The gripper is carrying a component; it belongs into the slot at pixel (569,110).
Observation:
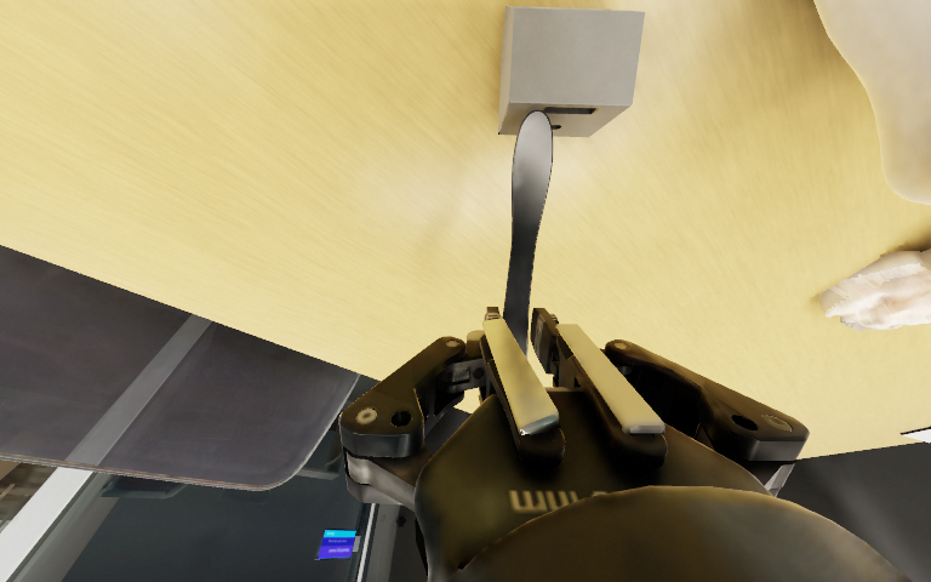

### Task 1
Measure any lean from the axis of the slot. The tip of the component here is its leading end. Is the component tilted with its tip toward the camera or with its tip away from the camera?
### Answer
It's tilted 7° with its tip toward the camera.
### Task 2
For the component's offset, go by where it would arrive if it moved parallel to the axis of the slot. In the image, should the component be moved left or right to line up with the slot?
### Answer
Right
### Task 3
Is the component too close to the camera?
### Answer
Yes.
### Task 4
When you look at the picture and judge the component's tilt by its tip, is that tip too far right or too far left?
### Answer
The tip is too far right.
